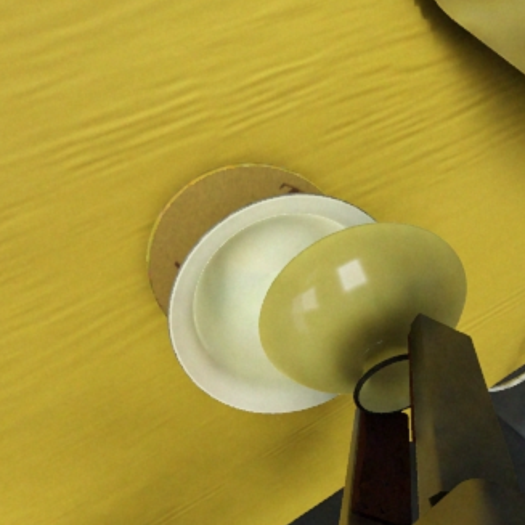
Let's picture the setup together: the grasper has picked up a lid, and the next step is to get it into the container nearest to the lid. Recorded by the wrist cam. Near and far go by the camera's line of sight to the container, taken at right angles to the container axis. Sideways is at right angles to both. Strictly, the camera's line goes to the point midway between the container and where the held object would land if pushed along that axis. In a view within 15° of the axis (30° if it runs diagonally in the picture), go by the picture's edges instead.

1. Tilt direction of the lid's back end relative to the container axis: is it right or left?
left
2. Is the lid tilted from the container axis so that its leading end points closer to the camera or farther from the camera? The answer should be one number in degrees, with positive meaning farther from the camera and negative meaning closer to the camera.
-4
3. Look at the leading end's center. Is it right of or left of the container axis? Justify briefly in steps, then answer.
Leading end at [368, 321], container at [305, 320]
Gap along the axis ≈ 18.5 mm
Pushed straight in, it lands at [346, 299]
Its miss has a component of 45.8 px right
Scale that way ≈ 2.59 px/mm
Offset = 45.8 / 2.59 = 17.7 mm
=> right
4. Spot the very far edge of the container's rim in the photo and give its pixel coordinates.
[359, 377]
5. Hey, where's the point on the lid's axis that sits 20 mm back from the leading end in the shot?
[386, 361]
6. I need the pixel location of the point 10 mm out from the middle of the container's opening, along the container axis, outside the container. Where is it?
[314, 333]
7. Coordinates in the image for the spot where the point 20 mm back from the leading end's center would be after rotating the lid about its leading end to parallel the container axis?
[397, 350]
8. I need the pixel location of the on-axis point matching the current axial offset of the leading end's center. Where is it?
[323, 345]
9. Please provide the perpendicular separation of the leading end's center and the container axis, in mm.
18.3
